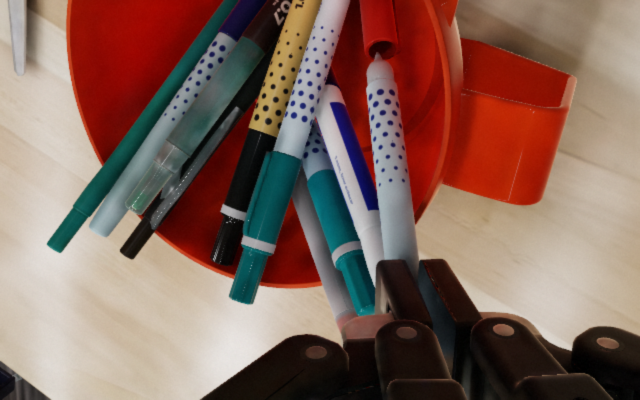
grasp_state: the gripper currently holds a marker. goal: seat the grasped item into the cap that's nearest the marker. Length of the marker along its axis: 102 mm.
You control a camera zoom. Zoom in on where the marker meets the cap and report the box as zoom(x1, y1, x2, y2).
zoom(310, 0, 450, 140)
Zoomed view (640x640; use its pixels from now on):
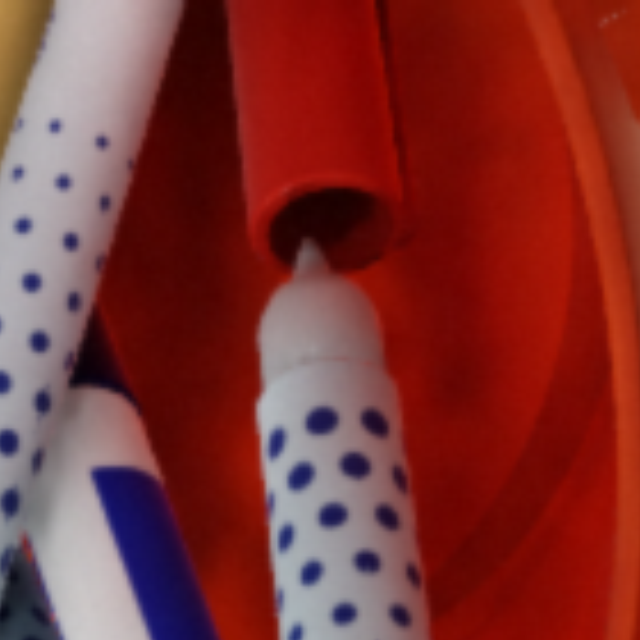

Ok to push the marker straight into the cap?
Not yet. Shift the marker 1.7 mm right. Then push it straight in.
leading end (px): (308, 241)
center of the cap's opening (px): (330, 230)
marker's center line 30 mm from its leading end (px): (348, 577)
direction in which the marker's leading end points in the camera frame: [-0.05, -0.88, 0.48]
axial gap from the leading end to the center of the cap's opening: 0.9 mm
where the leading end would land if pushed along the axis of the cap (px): (307, 232)
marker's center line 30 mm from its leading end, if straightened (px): (347, 579)
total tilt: 0°
